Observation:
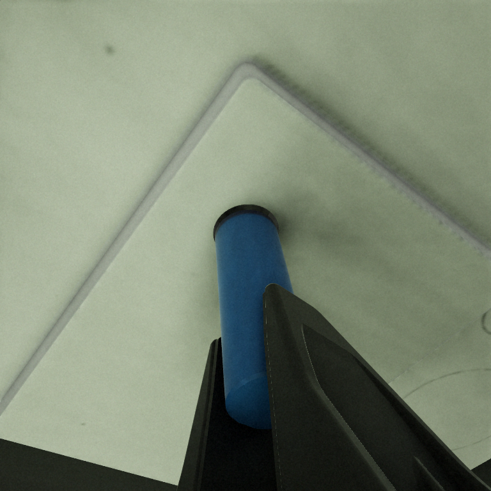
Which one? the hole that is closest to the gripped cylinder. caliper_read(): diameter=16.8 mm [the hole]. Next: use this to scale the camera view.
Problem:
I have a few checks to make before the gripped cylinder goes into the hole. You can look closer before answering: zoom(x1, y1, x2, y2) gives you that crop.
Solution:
zoom(160, 150, 400, 390)
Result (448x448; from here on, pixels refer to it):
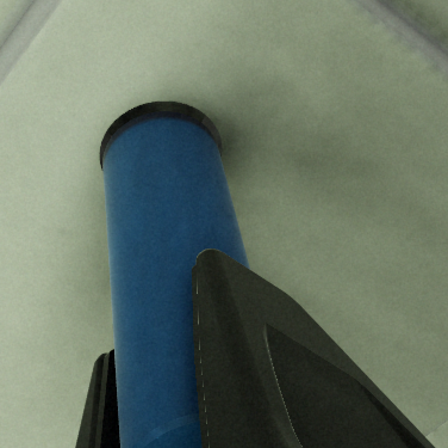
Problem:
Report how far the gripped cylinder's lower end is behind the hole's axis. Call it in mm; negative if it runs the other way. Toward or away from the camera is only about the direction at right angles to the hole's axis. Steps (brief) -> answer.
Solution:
Leading end at x=160, y=159, hole at x=161, y=154
Gap along the axis ≈ 0.5 mm
Pushed straight in, it lands at x=160, y=157
Its miss has a component of 3.0 px away from the viewer
Scale that way ≈ 5.95 px/mm
Offset = 3.0 / 5.95 = 0.5 mm
So: 0.5
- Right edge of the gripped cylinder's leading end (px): x=218, y=150
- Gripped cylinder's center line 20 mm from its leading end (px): x=177, y=254
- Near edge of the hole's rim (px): x=152, y=102
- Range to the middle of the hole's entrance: 11.6 cm
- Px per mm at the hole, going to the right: 7.2
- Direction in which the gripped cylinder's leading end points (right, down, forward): [-0.10, -0.58, 0.81]
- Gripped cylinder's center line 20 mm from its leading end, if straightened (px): x=176, y=255
